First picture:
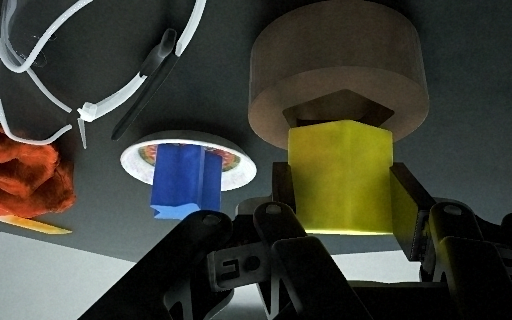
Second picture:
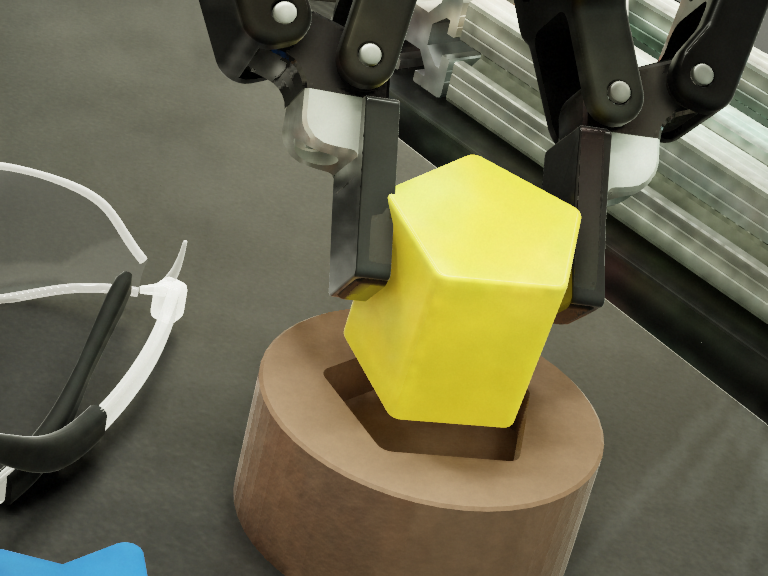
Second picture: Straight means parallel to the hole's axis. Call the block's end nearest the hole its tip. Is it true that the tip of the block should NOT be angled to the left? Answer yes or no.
yes
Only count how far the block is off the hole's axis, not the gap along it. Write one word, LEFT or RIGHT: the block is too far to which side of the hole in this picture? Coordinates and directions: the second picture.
LEFT
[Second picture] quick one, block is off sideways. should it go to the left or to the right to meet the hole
to the right
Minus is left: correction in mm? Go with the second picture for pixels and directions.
1 mm
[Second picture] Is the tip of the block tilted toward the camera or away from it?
away
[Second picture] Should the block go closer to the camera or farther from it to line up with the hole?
Closer
